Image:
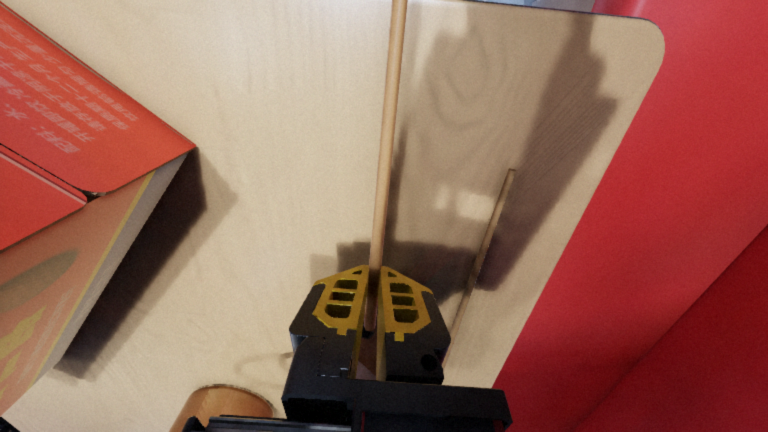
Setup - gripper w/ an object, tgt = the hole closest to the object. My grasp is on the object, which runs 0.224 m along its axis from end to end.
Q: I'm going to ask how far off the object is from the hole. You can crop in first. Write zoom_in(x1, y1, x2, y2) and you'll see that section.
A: zoom_in(320, 290, 420, 390)
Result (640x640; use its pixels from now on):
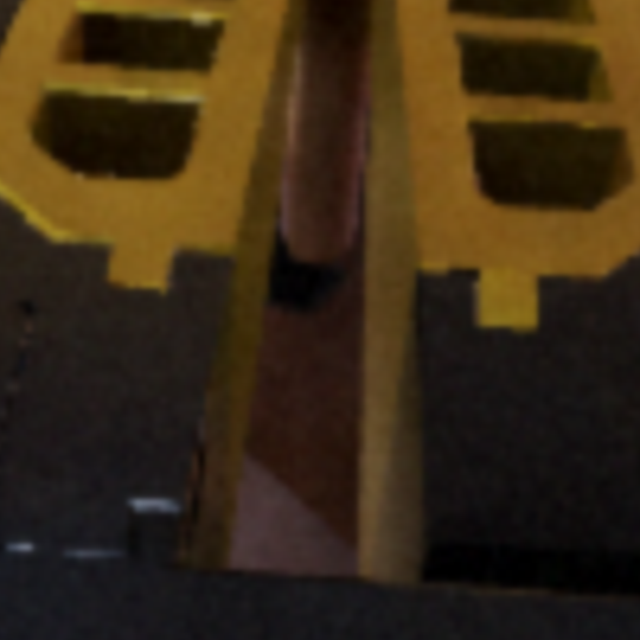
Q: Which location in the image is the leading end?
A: [317, 234]
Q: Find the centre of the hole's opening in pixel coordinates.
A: [293, 268]
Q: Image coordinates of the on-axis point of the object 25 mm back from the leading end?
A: [332, 65]
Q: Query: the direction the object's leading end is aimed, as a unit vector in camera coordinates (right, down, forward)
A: [-0.09, 0.85, 0.52]
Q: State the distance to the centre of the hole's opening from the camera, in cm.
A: 21.3 cm
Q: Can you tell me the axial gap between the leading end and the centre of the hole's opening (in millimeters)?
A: 10 mm
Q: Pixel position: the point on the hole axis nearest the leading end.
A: [300, 207]
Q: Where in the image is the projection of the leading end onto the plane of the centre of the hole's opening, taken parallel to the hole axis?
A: [309, 295]
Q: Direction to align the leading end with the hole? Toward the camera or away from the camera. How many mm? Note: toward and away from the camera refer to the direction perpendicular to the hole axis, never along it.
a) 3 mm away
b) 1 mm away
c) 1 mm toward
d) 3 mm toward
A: a
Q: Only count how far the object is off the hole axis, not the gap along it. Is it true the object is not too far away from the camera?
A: Yes
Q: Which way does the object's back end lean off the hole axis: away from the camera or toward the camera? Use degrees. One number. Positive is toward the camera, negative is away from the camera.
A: 0
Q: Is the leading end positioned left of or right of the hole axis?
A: Right
